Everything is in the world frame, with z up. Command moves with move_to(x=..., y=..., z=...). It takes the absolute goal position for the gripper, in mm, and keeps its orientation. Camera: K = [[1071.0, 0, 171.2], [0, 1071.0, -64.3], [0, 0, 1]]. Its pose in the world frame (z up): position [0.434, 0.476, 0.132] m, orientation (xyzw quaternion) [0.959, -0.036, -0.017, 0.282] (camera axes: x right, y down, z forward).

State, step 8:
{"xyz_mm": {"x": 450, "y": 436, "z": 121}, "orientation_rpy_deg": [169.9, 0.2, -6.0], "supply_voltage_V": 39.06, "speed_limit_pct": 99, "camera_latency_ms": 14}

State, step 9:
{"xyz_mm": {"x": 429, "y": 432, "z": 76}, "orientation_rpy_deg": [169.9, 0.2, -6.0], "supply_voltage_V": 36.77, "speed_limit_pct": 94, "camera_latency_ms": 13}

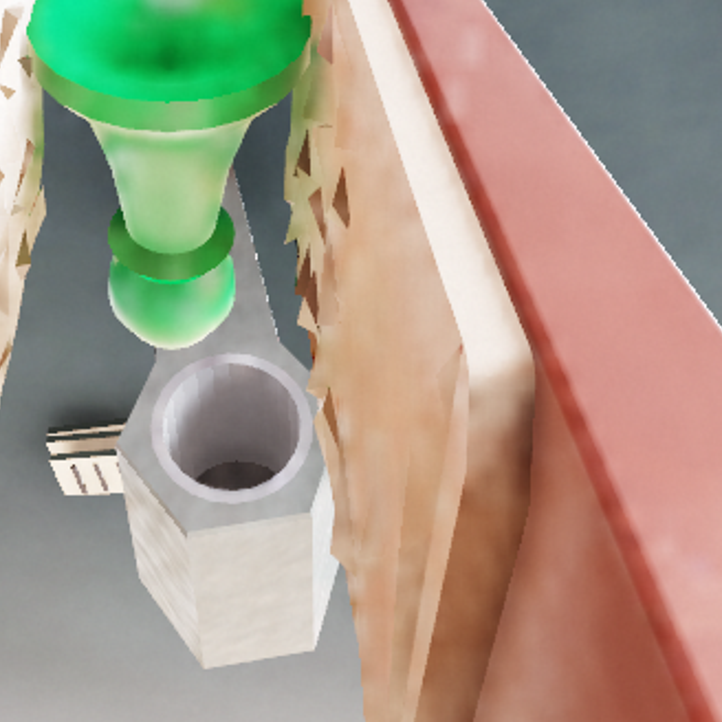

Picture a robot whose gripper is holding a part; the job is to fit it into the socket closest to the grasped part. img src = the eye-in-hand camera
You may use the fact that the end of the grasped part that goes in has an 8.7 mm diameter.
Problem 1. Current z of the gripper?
76

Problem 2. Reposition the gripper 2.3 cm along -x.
move_to(x=406, y=432, z=76)

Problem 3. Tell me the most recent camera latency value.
13 ms

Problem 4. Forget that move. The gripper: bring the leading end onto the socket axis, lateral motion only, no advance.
move_to(x=432, y=432, z=69)
